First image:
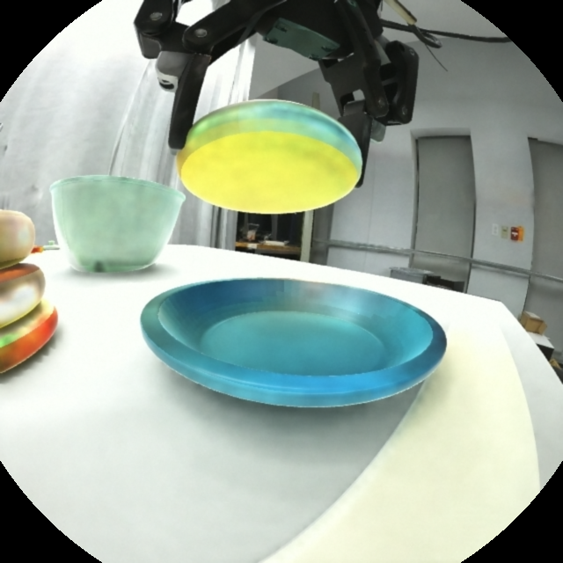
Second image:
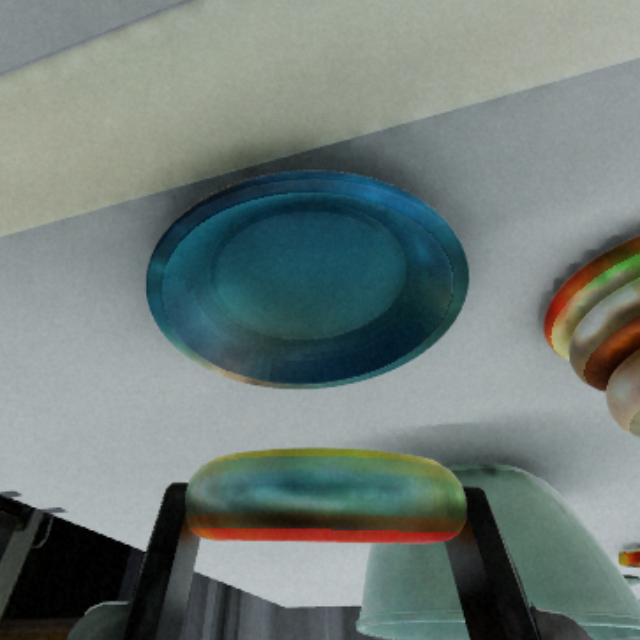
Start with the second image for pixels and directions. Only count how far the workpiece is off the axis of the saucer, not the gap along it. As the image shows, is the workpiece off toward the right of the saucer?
Yes
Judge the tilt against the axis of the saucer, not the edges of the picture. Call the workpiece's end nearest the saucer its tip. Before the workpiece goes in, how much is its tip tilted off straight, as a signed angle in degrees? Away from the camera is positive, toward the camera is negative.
-14°
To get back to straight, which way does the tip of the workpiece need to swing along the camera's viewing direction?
Away from the camera
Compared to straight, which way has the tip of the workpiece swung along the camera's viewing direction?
Toward the camera
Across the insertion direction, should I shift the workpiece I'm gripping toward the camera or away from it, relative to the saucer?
I should shift it toward the camera.
